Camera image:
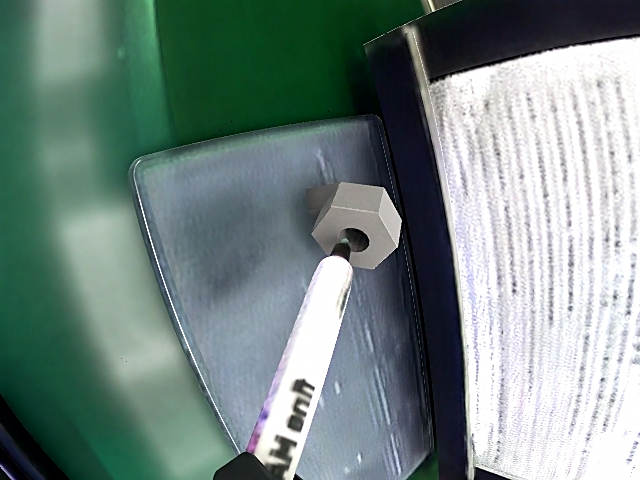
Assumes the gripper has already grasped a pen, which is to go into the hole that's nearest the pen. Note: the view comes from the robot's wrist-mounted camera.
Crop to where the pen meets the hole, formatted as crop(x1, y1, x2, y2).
crop(300, 200, 400, 300)
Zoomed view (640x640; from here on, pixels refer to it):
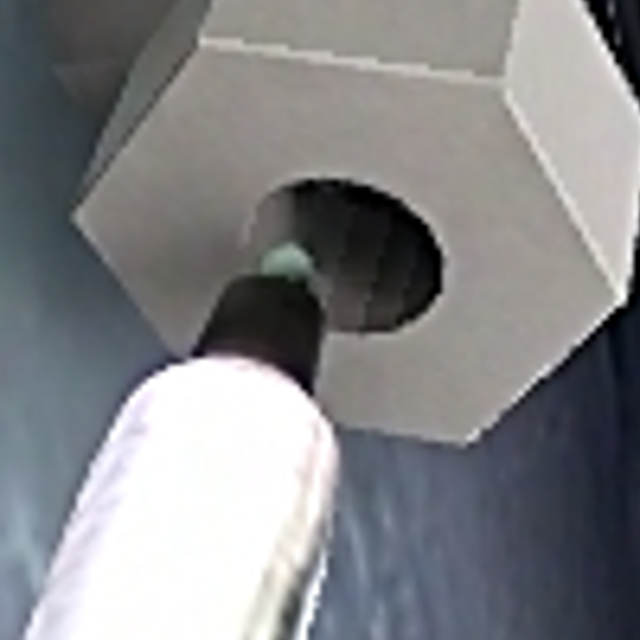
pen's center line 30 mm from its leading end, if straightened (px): (187, 568)

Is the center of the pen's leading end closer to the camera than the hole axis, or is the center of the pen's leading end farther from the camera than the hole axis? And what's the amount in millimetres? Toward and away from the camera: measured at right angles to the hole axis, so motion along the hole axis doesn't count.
farther, 1 mm
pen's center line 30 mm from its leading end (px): (189, 569)
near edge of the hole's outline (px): (365, 184)
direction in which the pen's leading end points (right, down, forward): [0.27, -0.67, 0.70]

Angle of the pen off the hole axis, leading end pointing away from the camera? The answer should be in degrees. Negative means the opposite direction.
0
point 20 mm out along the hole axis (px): (280, 461)
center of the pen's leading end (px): (291, 253)
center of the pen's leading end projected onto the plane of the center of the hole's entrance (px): (292, 251)

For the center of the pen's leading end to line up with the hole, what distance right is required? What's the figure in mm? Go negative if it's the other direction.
4

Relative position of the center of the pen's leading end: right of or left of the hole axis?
left
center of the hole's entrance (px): (341, 259)

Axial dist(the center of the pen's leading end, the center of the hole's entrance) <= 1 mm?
yes
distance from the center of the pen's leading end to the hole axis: 4 mm
